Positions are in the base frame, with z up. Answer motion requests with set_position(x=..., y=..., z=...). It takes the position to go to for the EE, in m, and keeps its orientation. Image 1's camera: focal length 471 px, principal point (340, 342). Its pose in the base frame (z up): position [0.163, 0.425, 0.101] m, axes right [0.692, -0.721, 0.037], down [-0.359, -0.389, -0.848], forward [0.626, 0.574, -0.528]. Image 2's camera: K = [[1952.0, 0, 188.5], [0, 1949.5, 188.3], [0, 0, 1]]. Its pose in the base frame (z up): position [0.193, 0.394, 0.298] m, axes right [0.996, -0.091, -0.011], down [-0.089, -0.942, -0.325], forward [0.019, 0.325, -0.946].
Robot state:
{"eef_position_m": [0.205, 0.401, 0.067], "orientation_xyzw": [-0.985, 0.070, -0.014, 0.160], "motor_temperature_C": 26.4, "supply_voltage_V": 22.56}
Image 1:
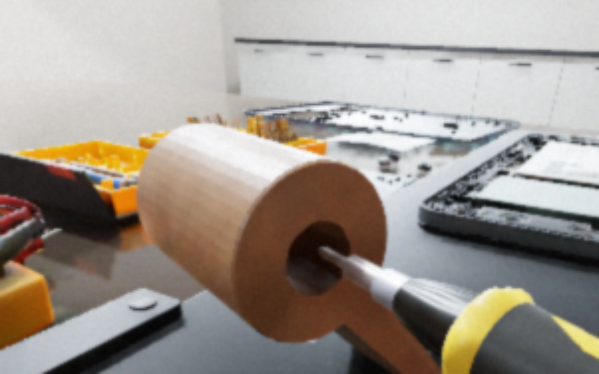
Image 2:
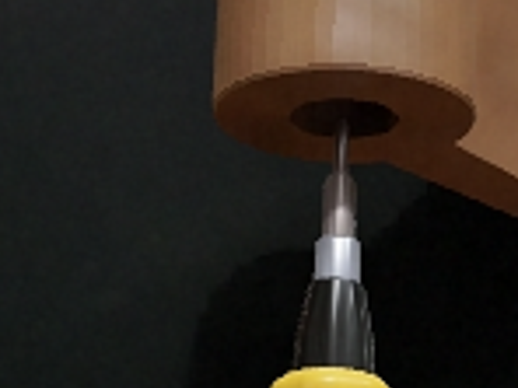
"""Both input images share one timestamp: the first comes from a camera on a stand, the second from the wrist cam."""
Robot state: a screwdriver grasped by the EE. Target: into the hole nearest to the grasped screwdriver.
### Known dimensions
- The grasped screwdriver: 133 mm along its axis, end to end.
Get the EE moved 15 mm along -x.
set_position(x=0.190, y=0.401, z=0.067)
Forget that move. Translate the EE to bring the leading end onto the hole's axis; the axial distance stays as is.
set_position(x=0.205, y=0.401, z=0.065)
